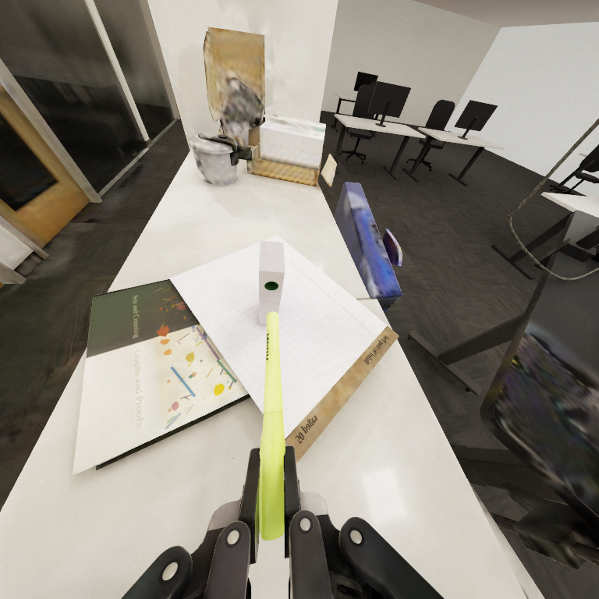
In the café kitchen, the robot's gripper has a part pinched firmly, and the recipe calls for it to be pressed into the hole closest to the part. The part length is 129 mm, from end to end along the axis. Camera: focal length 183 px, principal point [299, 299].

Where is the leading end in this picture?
[272, 313]
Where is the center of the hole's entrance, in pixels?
[271, 286]
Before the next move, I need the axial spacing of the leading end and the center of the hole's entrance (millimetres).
36.2 mm
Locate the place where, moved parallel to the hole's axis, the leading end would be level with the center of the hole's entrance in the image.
[272, 283]
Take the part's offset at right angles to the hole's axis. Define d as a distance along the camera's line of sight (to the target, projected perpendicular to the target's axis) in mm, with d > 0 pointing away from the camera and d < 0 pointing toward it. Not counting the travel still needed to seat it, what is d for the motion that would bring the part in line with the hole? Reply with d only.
4.1
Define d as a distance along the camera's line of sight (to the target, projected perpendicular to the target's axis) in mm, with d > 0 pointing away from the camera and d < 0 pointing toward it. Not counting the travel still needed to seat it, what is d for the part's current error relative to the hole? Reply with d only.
-4.1
